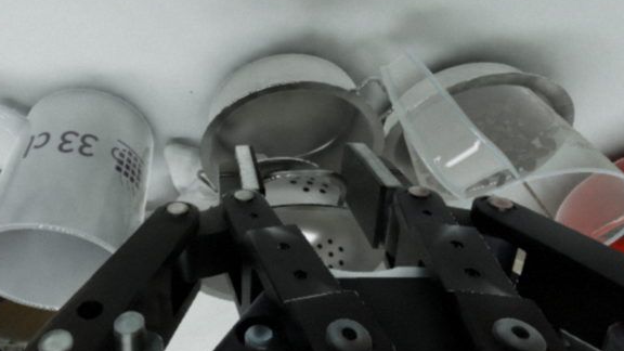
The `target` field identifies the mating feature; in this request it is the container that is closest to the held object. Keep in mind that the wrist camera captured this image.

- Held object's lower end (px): (274, 190)
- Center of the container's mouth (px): (290, 155)
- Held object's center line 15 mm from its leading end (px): (278, 216)
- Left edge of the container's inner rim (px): (210, 166)
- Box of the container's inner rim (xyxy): [208, 89, 375, 205]
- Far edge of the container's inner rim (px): (296, 204)
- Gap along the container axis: 23 mm
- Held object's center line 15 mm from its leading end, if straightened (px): (278, 214)
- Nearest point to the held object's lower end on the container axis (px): (296, 187)
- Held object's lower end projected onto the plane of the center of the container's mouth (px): (270, 158)

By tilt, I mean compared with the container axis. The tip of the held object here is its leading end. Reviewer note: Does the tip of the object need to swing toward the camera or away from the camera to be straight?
The tip needs to swing 6° away from the camera.

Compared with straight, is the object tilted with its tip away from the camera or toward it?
It's tilted with its tip toward the camera.

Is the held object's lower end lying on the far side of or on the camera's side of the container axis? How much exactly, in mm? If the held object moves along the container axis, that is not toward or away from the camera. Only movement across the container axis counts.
Far side, 1 mm

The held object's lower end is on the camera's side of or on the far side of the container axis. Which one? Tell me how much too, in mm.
Far side, 1 mm
